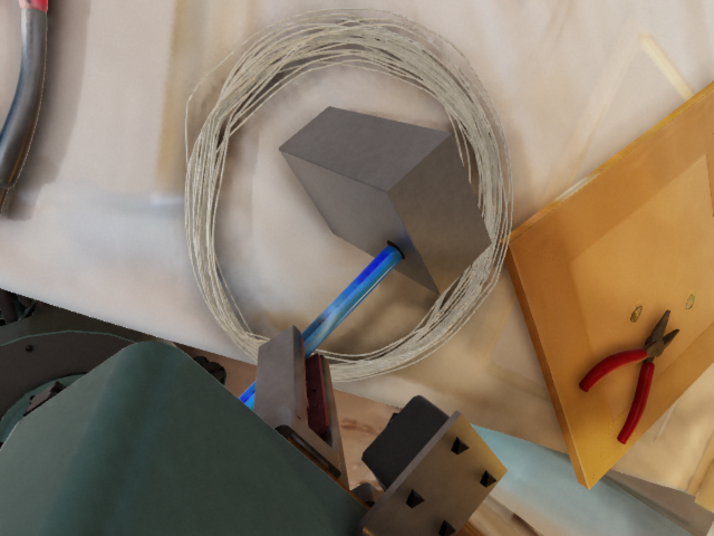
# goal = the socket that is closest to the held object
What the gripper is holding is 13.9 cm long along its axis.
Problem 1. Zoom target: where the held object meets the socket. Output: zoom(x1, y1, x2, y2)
zoom(310, 200, 430, 320)
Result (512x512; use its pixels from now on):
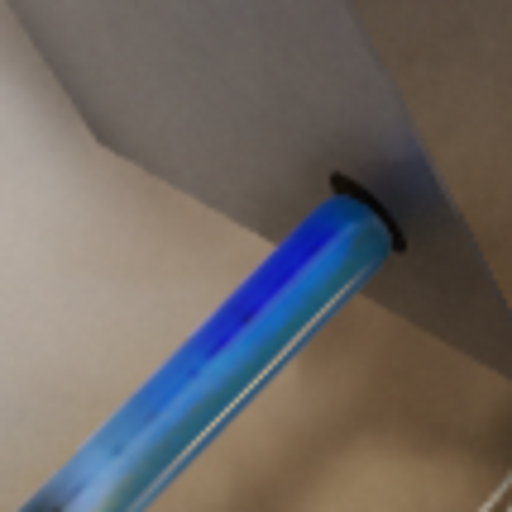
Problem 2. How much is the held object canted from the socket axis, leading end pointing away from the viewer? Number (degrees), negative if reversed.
0
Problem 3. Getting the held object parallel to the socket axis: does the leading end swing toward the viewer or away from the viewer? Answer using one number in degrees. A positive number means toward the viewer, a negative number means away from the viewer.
0
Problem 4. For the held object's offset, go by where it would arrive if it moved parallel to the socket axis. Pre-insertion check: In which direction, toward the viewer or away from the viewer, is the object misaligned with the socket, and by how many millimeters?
Toward the viewer, 4.1 mm
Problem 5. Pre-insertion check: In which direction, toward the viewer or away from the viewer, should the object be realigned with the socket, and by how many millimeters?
Away from the viewer, 4.1 mm
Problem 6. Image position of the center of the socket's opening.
(368, 213)
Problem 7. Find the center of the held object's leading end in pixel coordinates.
(369, 216)
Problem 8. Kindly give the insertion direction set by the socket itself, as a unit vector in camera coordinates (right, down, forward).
[0.71, -0.67, 0.22]
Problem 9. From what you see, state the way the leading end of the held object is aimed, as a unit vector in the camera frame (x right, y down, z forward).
[0.69, -0.69, 0.22]
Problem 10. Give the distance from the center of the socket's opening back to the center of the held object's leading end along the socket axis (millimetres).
1.4 mm
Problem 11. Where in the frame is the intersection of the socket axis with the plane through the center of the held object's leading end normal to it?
(359, 222)
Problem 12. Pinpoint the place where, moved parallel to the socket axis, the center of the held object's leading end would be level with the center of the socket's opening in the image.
(379, 207)
